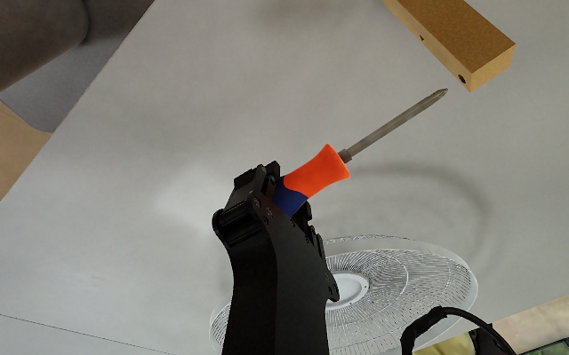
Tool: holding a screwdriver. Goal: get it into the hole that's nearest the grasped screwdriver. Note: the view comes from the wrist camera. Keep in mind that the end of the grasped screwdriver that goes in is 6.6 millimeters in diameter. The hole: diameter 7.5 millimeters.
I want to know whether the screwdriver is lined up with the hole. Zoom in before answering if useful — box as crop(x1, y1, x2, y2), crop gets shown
crop(380, 30, 480, 130)
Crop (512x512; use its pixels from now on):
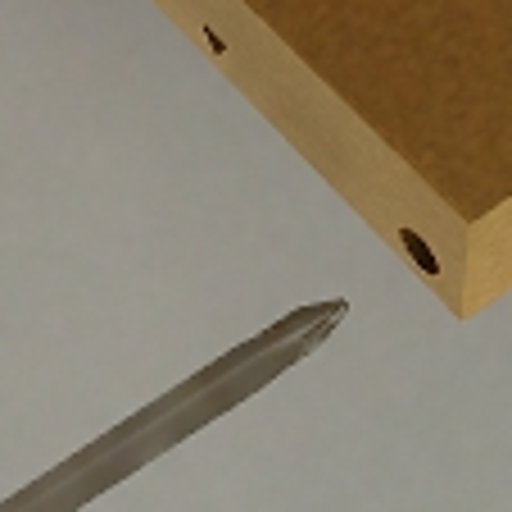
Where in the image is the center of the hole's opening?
(419, 251)
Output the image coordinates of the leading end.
(344, 303)
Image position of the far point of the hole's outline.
(411, 256)
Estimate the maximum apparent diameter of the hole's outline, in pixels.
60 px
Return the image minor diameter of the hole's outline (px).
19 px
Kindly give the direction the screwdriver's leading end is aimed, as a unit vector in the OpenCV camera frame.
[0.81, -0.55, -0.19]
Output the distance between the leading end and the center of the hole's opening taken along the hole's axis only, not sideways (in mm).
10.0 mm
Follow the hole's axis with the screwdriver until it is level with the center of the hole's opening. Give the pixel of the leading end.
(421, 251)
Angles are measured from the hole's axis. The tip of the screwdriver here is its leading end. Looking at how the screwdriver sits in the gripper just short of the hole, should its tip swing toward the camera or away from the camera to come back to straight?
Its tip should swing 9° toward the camera.
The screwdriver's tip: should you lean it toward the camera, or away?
toward
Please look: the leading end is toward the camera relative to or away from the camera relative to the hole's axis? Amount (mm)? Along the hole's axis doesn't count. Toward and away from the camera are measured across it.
Toward, 0.6 mm
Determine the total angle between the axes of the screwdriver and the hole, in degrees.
9°
